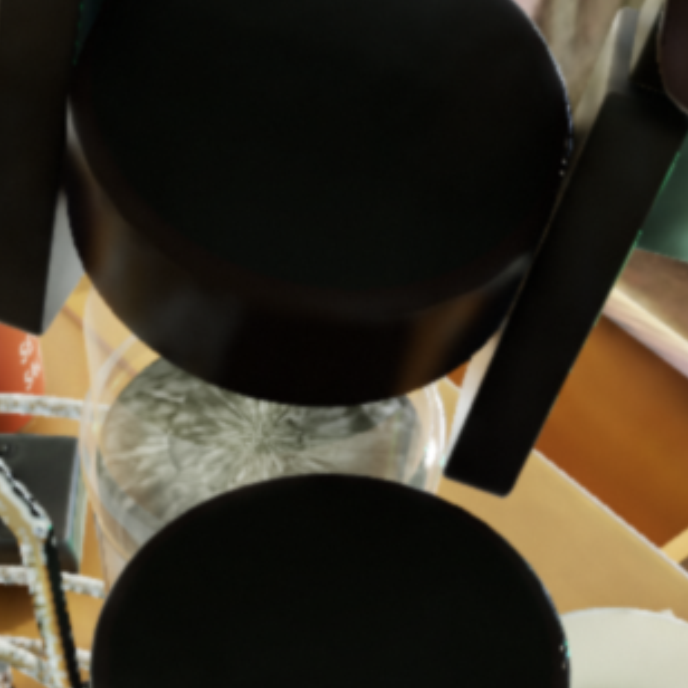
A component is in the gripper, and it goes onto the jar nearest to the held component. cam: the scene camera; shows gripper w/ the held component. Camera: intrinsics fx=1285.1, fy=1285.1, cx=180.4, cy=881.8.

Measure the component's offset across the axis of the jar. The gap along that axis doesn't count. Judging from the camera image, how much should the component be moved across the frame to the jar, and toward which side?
3 mm toward the left
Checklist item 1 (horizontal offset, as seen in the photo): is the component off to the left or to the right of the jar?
Right
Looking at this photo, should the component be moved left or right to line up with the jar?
It should be moved left.
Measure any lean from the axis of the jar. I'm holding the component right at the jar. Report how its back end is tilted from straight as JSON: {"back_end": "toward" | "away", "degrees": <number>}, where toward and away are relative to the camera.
{"back_end": "toward", "degrees": 8}
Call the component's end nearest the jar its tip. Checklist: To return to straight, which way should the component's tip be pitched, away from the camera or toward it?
The tip should be pitched 8° toward the camera.
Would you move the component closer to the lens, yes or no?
No
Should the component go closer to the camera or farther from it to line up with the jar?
Farther
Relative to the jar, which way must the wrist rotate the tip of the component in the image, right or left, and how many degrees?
Right, 8 degrees
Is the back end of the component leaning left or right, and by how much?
Right, 8°
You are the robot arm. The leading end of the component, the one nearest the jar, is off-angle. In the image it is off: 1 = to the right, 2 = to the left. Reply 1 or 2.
2
